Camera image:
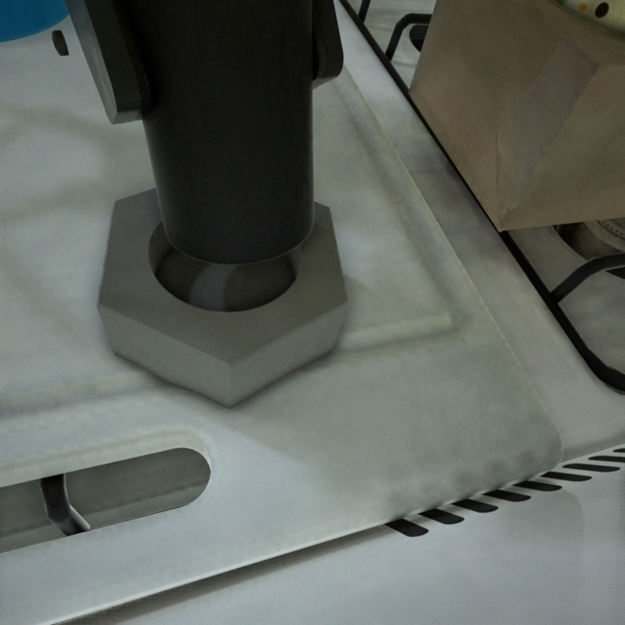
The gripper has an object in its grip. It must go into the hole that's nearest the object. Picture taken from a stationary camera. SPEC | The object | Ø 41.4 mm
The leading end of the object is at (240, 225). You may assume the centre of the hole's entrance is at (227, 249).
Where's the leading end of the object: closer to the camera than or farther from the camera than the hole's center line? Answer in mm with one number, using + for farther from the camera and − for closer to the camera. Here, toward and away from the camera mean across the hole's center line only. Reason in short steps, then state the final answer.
Leading end at (240, 225), hole at (227, 249)
Gap along the axis ≈ 7.2 mm
Pushed straight in, it lands at (240, 243)
Its miss has a component of 7.1 px farther from the camera
Scale that way ≈ 2.56 px/mm
Offset = 7.1 / 2.56 = 2.8 mm
Answer: 2.8
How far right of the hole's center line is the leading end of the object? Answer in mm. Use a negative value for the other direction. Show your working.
Leading end at (240, 225), hole at (227, 249)
Gap along the axis ≈ 7.2 mm
Pushed straight in, it lands at (240, 243)
Its miss has a component of 12.9 px right
Scale that way ≈ 3.48 px/mm
Offset = 12.9 / 3.48 = 3.7 mm
Answer: 3.7
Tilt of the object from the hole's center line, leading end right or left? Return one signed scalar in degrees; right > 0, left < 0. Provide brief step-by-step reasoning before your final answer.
Leading end at (240, 225)
50 mm back along its center line: (217, 20)
If it were straight, that would be at (247, 43)
The difference has a component of 31.0 px left
At about 4.99 px/mm, that's 31.0 / 4.99 = 6.2 mm
Its upper end leans asin(6.2 / 50) = 7° that way, so its leading end points right
Answer: 7
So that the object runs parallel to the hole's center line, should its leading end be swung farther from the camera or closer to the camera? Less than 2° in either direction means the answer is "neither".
farther
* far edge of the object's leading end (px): (243, 190)
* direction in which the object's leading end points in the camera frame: [0.00, 0.75, 0.66]
